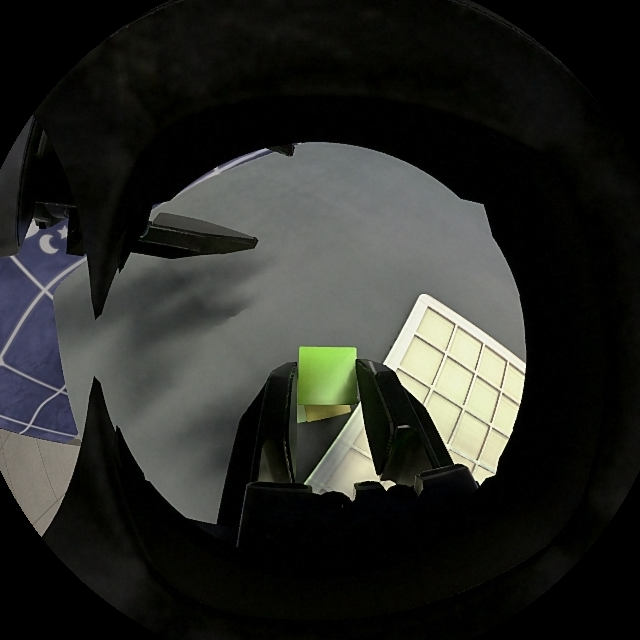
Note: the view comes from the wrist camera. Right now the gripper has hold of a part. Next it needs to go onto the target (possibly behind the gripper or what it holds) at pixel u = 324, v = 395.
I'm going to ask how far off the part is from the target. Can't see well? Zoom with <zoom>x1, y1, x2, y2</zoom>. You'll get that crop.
<zoom>260, 310, 390, 440</zoom>
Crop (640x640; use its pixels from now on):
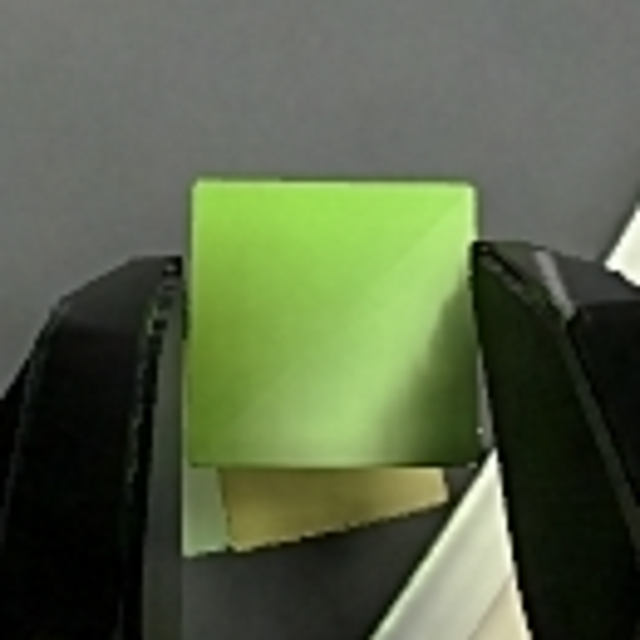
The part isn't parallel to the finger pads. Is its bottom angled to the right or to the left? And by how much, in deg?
Can't tell exactly from this view: somewhere between 17 degrees left and 17 degrees right. A closer look or another angle would help.
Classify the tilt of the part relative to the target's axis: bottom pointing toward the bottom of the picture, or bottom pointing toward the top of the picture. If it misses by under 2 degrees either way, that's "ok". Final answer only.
Up
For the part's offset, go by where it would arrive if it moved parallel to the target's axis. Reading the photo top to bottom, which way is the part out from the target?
Toward the top
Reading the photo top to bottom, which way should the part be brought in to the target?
Toward the bottom
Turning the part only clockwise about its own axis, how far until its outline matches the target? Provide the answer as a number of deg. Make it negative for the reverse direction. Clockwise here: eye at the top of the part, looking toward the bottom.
-13
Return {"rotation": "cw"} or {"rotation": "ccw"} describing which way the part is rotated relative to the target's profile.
{"rotation": "cw"}
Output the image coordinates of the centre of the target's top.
(318, 421)
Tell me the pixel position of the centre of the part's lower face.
(332, 326)
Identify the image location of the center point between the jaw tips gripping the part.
(333, 281)
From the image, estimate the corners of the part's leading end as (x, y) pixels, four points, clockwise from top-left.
(194, 186), (469, 190), (474, 466), (187, 465)
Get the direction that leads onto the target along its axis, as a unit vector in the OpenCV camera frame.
[-0.07, 0.47, 0.88]
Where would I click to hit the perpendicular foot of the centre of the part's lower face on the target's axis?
(350, 351)
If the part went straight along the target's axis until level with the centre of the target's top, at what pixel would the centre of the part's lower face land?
(304, 403)
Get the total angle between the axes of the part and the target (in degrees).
8 degrees
